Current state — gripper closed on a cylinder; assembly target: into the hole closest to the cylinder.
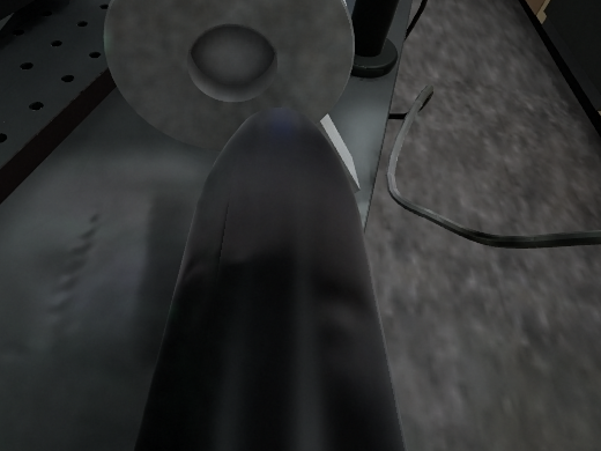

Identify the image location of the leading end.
[278, 141]
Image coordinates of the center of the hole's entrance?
[232, 66]
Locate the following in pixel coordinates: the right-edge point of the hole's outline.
[277, 64]
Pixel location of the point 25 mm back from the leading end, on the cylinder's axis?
[276, 196]
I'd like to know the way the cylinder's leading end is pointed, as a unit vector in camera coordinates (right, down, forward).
[0.03, -0.62, 0.78]
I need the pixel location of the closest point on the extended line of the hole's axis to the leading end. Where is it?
[231, 132]
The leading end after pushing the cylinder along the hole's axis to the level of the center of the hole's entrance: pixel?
[272, 75]
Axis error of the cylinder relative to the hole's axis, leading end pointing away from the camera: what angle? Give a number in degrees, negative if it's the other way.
9
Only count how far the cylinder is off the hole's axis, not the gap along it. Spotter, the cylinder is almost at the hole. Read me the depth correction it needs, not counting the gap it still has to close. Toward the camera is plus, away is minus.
+4.4 mm
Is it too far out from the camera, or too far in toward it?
Too far out from the camera, 4.4 mm.
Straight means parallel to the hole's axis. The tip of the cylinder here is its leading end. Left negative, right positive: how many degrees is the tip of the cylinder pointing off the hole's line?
5°
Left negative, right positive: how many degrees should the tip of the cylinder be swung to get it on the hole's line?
-5°
